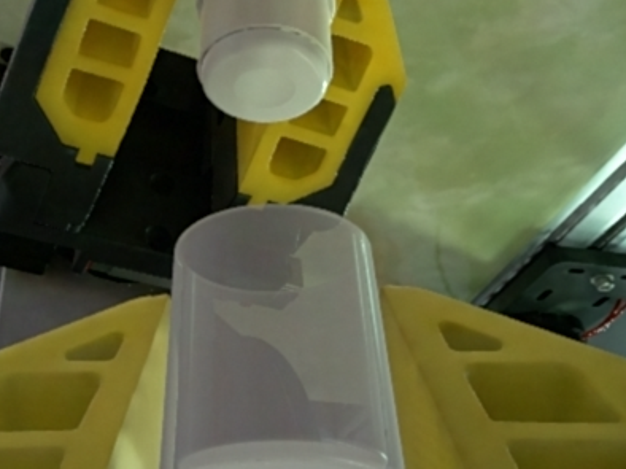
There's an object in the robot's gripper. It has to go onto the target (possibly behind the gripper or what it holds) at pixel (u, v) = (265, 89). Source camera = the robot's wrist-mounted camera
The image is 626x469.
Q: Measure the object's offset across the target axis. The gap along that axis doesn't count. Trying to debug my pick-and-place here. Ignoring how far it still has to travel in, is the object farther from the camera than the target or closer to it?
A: Closer
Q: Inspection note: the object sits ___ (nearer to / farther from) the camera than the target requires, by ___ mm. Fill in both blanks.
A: Nearer to, 1.7 mm
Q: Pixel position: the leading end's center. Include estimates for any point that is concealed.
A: [272, 252]
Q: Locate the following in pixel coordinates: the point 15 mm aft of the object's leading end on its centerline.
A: [277, 375]
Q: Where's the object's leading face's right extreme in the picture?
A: [370, 250]
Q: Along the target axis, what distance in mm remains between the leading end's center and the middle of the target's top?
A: 29.1 mm
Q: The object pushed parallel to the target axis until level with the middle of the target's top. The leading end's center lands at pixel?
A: [268, 82]
